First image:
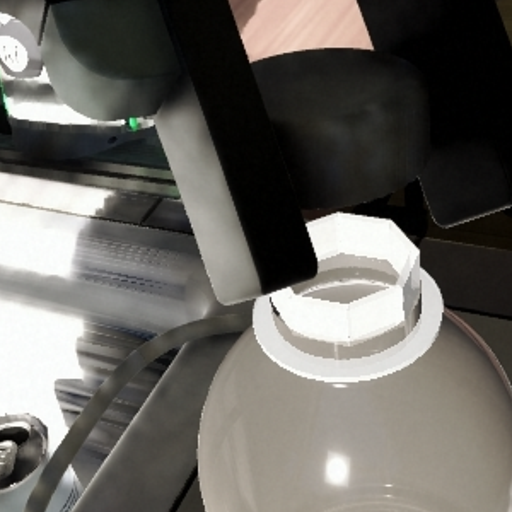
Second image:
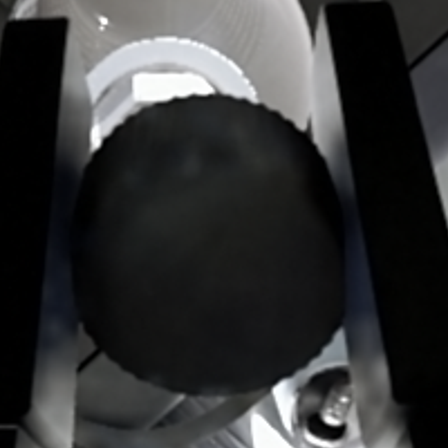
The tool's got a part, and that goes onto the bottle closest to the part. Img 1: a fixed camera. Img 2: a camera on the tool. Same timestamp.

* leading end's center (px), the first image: [321, 159]
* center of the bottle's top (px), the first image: [341, 257]
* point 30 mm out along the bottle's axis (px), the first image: [324, 91]
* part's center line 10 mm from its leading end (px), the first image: [315, 91]
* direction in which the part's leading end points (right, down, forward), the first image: [0.10, 0.85, 0.52]
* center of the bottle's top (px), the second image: [167, 168]
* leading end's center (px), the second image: [207, 213]
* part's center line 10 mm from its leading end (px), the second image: [209, 271]
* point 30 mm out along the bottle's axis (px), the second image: [179, 291]
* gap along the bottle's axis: 22.7 mm
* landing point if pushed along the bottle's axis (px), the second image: [192, 136]
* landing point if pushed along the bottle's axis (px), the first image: [335, 282]
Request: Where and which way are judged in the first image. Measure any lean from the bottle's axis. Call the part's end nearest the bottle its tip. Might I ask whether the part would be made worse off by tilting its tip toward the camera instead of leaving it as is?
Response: Yes
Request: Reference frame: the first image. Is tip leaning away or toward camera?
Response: toward
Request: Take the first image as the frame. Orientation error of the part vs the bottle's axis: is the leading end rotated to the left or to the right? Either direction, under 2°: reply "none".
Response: none
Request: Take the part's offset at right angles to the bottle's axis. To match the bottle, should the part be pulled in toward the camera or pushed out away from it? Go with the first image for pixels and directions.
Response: Pushed out
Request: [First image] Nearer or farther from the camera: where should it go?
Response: farther
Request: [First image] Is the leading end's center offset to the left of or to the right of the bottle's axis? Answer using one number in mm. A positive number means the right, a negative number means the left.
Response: -1.4
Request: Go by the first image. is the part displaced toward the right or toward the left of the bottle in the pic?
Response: toward the left
